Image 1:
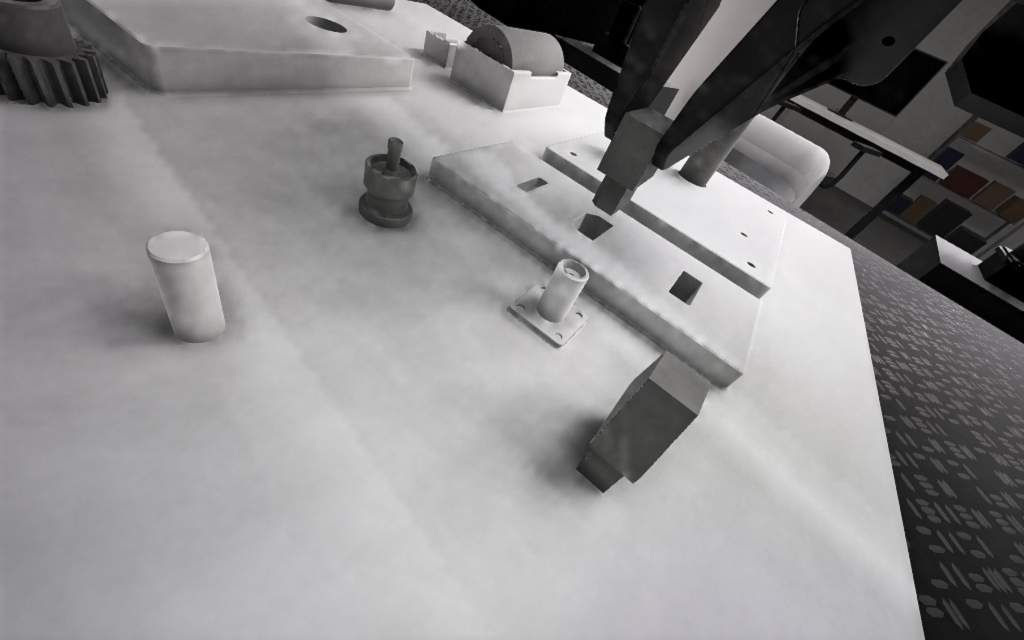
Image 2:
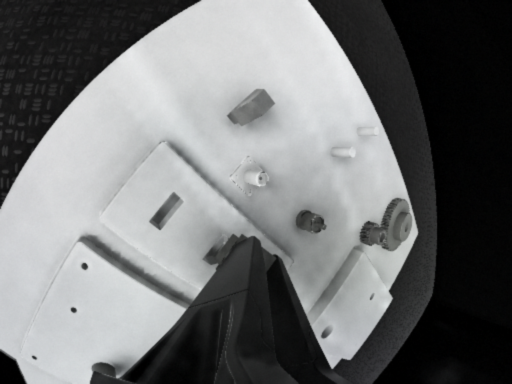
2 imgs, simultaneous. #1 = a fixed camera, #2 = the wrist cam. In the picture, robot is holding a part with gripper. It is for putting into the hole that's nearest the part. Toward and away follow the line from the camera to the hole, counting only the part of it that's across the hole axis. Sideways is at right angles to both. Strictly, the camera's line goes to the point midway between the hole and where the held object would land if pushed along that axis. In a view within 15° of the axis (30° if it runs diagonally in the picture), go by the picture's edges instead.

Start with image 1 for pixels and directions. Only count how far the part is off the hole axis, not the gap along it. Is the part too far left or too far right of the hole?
right
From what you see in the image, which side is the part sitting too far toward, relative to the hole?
The right
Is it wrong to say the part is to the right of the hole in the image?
No
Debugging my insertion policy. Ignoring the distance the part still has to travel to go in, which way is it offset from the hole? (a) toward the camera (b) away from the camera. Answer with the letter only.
a
